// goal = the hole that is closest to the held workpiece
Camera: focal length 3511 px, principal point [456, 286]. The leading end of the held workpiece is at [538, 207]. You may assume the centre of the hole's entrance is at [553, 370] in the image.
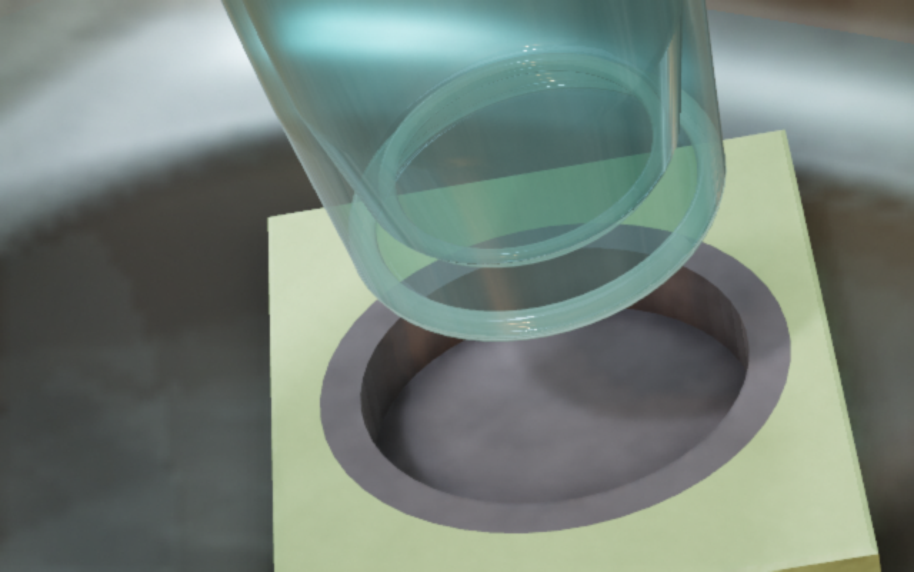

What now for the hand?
Tilt the held workpiece's tail end 4.8° right and 5.5° away from the camera, pivoting on its lower end. Move the held workpiece 2.6 mm left and 3.5 mm away from the camera. Then guide it straight in.
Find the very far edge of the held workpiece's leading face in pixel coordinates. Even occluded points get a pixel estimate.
[513, 87]
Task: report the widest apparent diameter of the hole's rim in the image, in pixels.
392
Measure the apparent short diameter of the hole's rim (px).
248
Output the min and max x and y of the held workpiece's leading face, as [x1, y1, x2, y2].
[354, 77, 726, 346]
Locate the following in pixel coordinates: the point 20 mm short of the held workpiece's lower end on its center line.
[508, 110]
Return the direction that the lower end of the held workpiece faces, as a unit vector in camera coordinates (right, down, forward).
[0.24, 0.70, 0.68]
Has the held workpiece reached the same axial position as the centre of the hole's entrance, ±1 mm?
No
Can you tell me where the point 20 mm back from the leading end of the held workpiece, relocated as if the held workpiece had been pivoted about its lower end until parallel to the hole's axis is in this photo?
[517, 100]
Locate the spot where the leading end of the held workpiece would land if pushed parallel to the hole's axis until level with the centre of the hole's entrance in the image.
[572, 380]
